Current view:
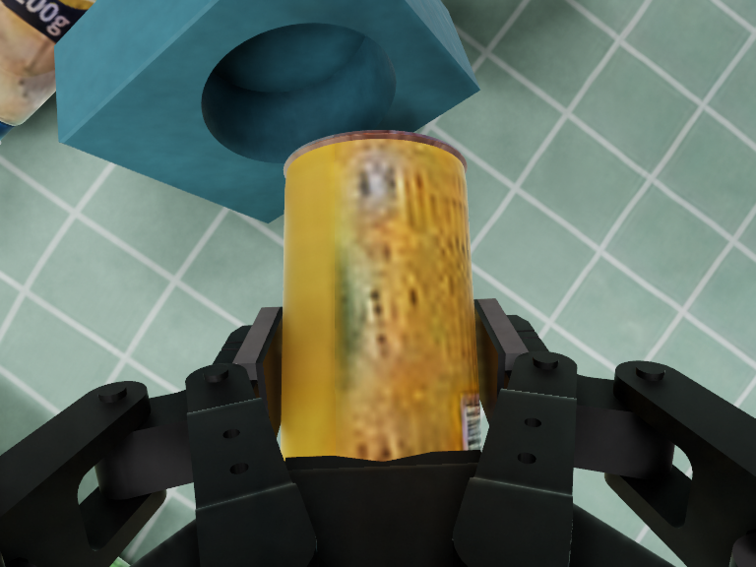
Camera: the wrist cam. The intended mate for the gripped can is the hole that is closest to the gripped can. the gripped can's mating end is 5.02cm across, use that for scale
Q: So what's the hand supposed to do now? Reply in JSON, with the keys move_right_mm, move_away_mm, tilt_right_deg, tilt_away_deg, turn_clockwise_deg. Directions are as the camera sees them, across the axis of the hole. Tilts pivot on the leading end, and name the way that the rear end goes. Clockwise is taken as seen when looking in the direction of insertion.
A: {"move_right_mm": -14.3, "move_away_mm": -12.8, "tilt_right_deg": 14, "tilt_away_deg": -10, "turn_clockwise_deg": 0}

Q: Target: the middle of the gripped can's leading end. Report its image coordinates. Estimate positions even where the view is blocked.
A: (375, 170)

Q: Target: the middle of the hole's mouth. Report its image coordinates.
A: (302, 103)

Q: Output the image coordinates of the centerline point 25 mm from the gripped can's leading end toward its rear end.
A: (377, 258)

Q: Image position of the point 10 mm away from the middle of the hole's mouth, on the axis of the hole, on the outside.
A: (309, 133)

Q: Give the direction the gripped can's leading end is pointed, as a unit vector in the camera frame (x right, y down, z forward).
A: [-0.02, -0.98, 0.19]

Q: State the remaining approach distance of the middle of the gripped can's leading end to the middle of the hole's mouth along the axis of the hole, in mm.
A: 18 mm

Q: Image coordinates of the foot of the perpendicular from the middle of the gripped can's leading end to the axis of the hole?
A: (316, 158)

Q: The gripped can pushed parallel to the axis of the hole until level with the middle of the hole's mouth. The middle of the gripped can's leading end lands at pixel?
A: (360, 119)
